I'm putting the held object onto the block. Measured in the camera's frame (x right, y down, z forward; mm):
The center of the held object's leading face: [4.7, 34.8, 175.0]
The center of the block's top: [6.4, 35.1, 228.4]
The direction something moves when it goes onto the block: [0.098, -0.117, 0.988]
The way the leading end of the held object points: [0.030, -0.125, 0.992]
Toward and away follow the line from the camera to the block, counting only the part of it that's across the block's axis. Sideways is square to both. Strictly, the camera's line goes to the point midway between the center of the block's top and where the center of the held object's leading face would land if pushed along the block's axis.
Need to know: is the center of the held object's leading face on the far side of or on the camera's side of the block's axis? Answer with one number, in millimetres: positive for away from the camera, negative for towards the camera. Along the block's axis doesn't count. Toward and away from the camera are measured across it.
-7.2

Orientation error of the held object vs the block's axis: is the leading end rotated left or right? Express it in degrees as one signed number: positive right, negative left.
-4

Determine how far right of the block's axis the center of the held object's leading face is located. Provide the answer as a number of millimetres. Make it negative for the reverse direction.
2.0
